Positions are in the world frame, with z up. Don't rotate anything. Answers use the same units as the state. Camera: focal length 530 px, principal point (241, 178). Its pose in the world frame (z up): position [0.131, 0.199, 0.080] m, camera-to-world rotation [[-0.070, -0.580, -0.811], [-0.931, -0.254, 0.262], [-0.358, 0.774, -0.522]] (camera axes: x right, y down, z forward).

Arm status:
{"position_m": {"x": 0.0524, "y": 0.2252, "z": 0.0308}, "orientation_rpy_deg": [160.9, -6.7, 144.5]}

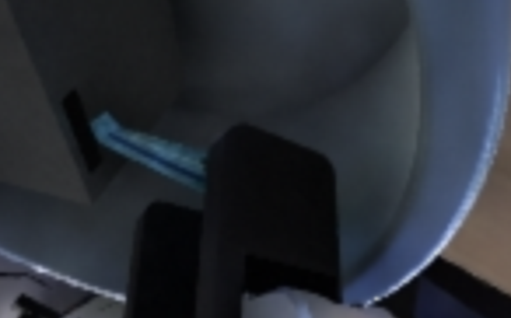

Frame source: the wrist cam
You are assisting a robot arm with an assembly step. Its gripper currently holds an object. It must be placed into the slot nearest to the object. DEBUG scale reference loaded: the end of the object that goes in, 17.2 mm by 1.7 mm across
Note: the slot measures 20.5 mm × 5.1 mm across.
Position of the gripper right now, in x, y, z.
{"x": 0.0524, "y": 0.2252, "z": 0.0308}
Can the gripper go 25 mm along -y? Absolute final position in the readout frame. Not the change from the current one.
{"x": 0.0524, "y": 0.2002, "z": 0.0308}
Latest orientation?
[160.9, -6.7, 144.5]
